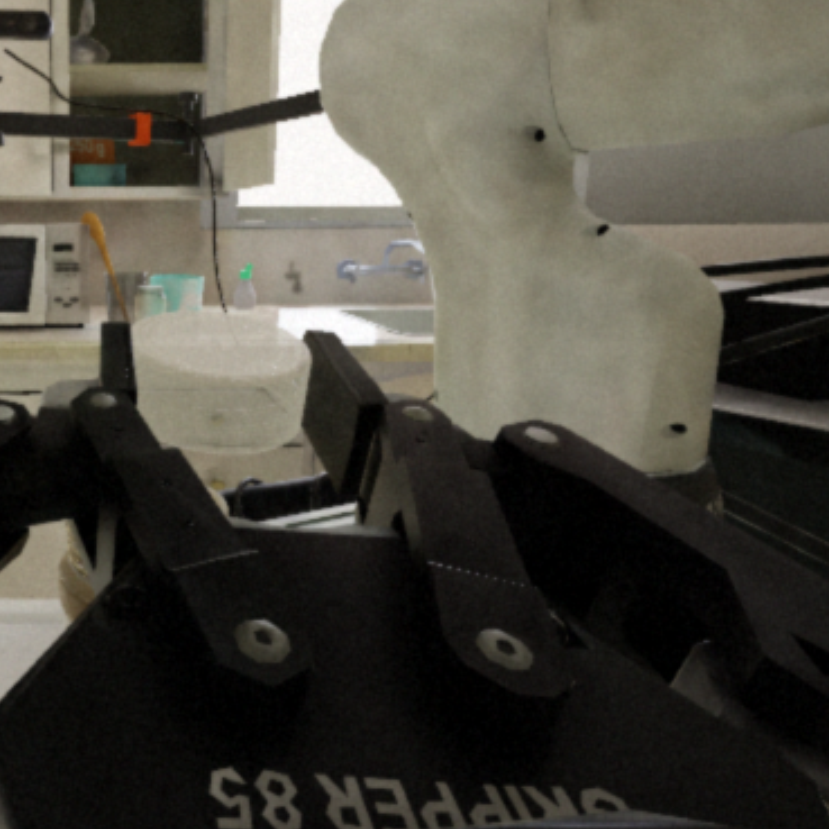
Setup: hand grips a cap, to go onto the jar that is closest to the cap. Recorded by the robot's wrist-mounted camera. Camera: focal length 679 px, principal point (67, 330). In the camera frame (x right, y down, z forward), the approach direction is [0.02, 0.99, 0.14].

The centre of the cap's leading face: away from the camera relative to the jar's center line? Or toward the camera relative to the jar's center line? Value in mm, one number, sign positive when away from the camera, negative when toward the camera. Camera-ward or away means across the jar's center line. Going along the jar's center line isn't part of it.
+6.2
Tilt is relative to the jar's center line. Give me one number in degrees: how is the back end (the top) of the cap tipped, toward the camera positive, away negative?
+13°
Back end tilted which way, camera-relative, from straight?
Toward the camera.
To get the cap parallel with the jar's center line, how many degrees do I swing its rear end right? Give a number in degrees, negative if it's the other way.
-5
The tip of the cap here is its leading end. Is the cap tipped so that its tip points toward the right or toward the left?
Its tip points toward the left.
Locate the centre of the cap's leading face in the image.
(208, 407)
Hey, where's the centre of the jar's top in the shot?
(146, 500)
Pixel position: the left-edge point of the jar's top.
(67, 497)
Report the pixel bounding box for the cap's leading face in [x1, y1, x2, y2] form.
[120, 370, 300, 455]
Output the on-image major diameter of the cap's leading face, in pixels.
182 px
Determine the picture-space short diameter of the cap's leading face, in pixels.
81 px
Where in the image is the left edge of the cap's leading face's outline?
(120, 399)
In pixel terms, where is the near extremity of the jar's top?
(142, 535)
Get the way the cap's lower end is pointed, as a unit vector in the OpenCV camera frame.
[-0.03, 0.93, 0.36]
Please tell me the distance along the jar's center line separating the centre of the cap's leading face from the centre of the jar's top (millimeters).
22.3 mm
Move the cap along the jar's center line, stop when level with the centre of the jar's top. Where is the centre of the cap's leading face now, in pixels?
(207, 493)
